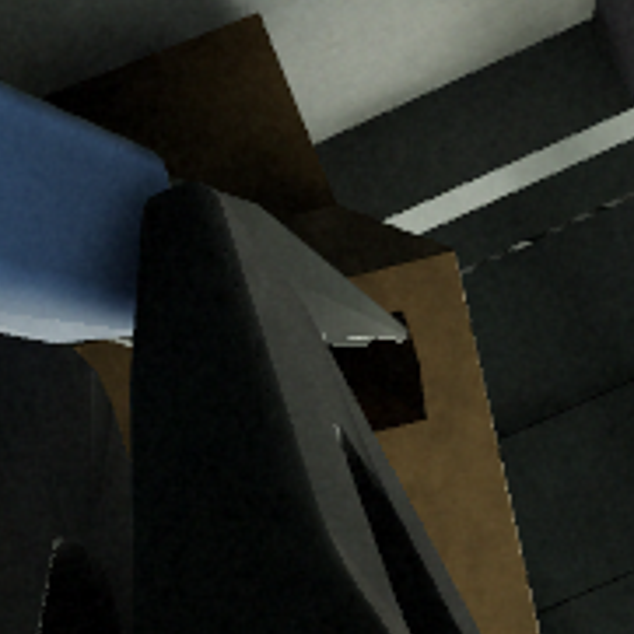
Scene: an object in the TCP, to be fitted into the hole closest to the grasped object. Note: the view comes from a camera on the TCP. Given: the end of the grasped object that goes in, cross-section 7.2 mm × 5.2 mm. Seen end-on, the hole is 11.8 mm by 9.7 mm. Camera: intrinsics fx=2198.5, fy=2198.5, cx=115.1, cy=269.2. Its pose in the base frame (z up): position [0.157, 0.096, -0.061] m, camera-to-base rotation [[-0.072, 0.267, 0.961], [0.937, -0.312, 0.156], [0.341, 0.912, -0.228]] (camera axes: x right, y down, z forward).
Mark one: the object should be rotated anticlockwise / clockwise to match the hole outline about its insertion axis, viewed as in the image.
anticlockwise

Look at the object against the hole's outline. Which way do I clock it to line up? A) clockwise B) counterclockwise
B

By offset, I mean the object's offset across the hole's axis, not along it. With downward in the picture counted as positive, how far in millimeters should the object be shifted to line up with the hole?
+4.6 mm

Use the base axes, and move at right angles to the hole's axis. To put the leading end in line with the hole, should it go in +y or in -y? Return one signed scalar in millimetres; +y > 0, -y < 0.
-2.7

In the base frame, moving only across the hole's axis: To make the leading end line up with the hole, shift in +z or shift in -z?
+z

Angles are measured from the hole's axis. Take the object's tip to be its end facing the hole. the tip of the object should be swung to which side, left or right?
left

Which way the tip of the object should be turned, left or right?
It should be turned to the left.

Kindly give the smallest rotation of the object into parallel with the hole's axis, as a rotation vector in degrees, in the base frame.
[-9, 19, -19]

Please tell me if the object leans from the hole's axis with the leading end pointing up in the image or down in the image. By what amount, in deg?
11° down

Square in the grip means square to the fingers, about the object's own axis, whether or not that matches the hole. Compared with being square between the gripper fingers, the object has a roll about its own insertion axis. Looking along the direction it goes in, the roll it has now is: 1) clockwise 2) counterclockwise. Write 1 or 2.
1

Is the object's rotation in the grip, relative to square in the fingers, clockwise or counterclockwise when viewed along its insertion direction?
Clockwise

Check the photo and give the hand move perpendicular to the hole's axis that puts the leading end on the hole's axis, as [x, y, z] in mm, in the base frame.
[1.7, -2.7, 3.6]
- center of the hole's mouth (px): [353, 380]
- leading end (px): [385, 335]
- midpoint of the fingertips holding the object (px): [123, 290]
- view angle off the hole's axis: 15°
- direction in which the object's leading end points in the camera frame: [0.35, 0.10, 0.93]

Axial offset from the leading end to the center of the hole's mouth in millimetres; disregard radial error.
Can't tell exactly from nearly end-on: about 0 to 17 mm. A look from the side would settle it.
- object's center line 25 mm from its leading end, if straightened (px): [462, 382]
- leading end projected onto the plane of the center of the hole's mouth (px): [370, 326]
